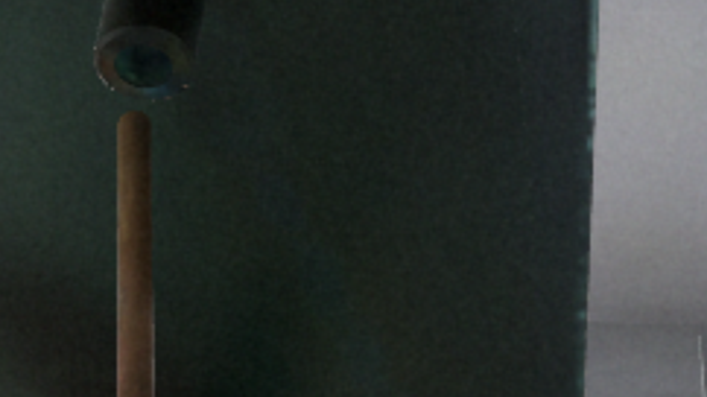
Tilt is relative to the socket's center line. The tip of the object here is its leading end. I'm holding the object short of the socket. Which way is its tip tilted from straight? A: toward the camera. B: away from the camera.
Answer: A
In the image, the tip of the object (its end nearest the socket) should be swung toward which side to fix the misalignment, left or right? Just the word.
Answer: right
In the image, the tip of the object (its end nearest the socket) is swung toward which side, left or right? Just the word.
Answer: left
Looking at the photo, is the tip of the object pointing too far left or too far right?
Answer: It's pointing too far left.
